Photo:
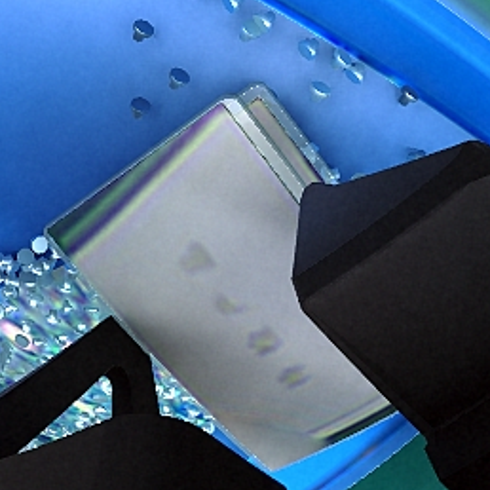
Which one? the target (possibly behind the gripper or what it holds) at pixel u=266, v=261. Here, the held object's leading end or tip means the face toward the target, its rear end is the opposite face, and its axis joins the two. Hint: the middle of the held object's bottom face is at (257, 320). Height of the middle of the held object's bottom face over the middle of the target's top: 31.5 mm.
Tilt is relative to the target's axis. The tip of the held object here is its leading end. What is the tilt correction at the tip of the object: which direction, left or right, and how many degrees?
Left, 3°

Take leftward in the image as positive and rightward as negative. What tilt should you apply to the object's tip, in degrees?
3°

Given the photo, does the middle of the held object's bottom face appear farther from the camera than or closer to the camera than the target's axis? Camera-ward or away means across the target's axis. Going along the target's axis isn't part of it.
Closer

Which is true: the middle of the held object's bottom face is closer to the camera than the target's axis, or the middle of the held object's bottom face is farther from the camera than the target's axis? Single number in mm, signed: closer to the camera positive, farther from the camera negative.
3.1

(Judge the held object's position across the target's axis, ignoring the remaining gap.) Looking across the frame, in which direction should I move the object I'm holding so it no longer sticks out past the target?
To the right.

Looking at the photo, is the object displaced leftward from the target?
Yes

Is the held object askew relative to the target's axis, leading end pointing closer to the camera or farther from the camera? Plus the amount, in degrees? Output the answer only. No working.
7° farther

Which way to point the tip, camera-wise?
Toward the camera.
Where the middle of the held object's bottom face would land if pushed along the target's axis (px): (251, 255)
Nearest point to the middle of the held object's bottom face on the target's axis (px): (274, 327)
